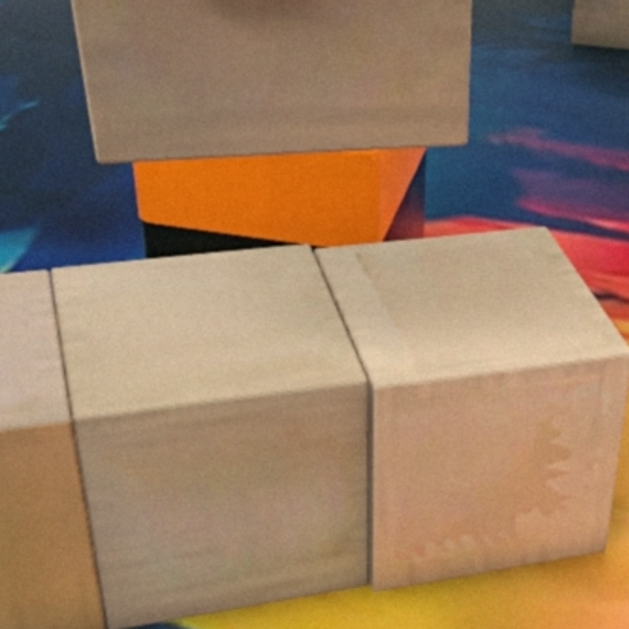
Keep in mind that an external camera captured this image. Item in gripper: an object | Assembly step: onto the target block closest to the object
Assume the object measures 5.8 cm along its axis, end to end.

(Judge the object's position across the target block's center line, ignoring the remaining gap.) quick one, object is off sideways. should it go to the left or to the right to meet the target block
to the left

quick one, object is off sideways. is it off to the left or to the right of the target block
to the right

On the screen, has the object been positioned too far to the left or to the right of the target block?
It has been positioned too far to the right.

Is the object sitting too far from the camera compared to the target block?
No

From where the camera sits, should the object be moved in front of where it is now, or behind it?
behind

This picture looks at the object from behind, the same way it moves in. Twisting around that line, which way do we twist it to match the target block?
Counterclockwise.

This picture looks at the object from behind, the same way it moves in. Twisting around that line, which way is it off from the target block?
Clockwise.
